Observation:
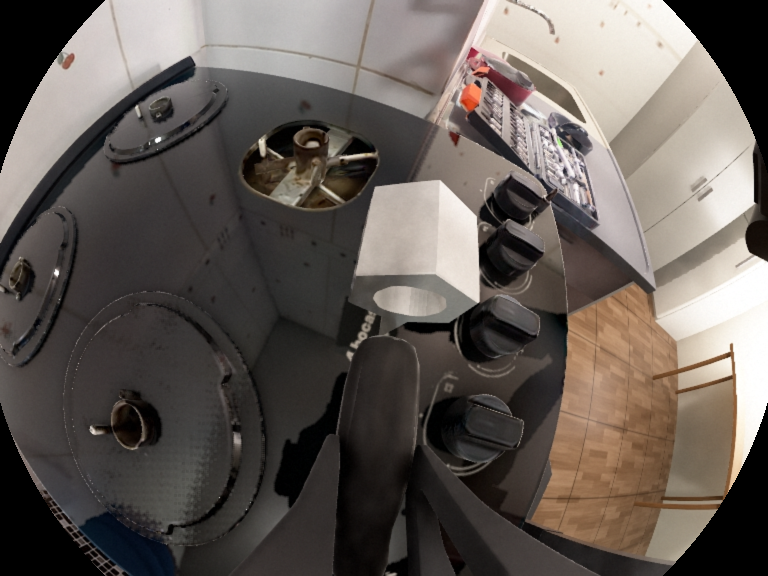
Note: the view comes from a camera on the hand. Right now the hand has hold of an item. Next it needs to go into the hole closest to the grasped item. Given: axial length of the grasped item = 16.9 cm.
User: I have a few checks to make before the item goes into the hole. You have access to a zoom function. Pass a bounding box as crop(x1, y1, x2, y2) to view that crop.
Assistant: crop(220, 146, 650, 576)
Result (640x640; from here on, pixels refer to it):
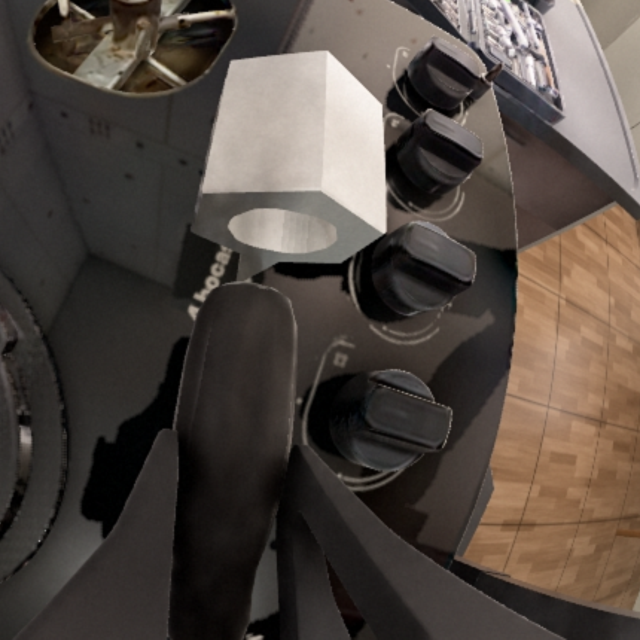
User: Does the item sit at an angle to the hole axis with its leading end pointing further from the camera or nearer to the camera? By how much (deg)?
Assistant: Further, 6°
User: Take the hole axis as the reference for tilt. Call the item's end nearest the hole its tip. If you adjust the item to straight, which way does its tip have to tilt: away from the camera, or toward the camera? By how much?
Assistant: Toward the camera, 6 degrees
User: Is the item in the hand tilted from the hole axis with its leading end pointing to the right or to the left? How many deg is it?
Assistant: Left, 1°
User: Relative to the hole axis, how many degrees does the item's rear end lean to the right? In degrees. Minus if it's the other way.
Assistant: 1
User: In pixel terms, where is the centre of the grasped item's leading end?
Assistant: (250, 291)
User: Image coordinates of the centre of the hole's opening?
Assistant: (282, 233)
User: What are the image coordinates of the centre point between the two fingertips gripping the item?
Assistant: (230, 455)
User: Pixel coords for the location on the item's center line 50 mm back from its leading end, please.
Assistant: (223, 496)
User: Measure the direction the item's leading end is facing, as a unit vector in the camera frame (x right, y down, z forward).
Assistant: [0.12, -0.85, 0.51]
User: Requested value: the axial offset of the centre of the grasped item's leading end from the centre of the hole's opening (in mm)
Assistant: 16.3 mm
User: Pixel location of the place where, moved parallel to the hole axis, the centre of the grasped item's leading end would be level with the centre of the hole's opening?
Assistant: (258, 230)
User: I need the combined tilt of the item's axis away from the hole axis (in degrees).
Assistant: 6°
